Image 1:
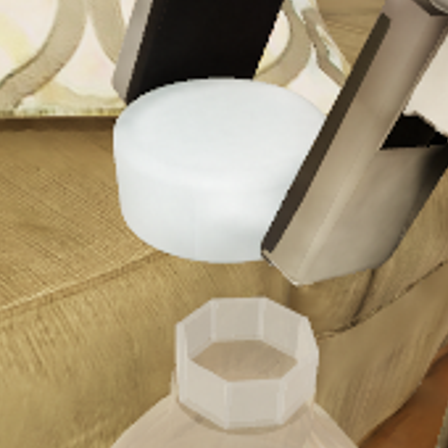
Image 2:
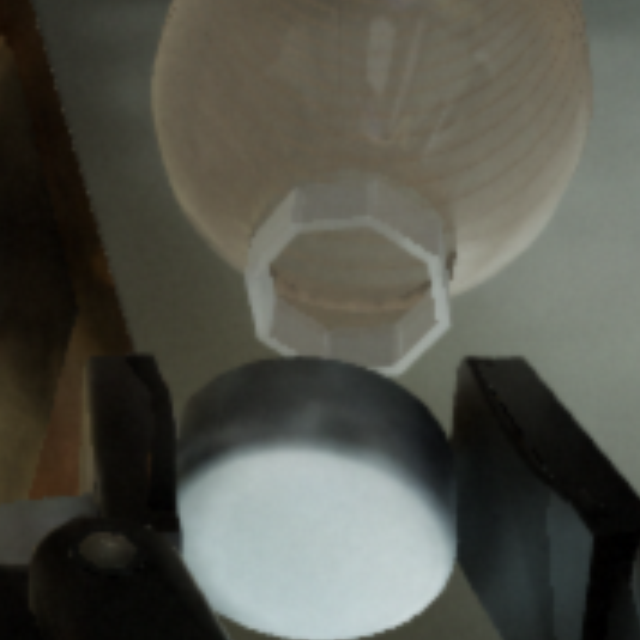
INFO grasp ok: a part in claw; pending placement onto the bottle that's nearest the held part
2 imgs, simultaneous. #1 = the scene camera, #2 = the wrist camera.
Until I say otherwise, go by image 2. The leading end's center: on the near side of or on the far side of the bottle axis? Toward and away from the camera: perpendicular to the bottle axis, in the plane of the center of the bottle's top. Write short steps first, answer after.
Image 2: leading end at [308, 460], bottle at [346, 300]
Image 1: leading end at [225, 201], bottle at [246, 338]
Let g be the gap along the axis, d the offset away from image 2's camera, and s the offset to the right in image 2
s ≈ -2.8 mm
In image 2 it looks 17.5 mm out along the axis: 0.56 g + 0.83 d + 0.01 s = 17.5
In image 1 it looks 19.6 mm out along the axis: 0.76 g - 0.44 d - 0.47 s = 19.6
Solving: g = 26.1 mm, d = 3.5 mm
=> Far side
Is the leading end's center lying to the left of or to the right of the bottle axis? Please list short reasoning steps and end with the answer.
Leading end at [308, 460], bottle at [346, 300]
Gap along the axis ≈ 26.0 mm
Pushed straight on, it lands at [320, 322]
Its miss has a component of 23.6 px left
Scale that way ≈ 8.49 px/mm
Offset = 23.6 / 8.49 = 2.8 mm
=> Left
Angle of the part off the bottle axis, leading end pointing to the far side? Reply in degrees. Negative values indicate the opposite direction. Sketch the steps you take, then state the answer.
Leading end at [308, 460]
10 mm back along its center line: [303, 528]
If it were straight, that would be at [303, 522]
The difference has a component of 5.5 px to the far side
At about 7.39 px/mm, that's 5.5 / 7.39 = 0.7 mm
Its tail end leans asin(0.7 / 10) = 4° that way, so its leading end points to the near side
=> -4
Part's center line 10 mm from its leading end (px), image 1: [224, 140]
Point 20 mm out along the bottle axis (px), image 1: [254, 237]
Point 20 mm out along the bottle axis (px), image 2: [339, 402]
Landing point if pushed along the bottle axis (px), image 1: [219, 337]
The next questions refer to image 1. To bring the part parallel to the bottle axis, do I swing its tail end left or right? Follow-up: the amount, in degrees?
Right, 3°
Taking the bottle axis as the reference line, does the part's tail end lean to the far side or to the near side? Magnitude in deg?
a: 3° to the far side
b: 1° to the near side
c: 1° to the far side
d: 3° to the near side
d
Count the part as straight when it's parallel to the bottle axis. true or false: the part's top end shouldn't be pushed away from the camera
false
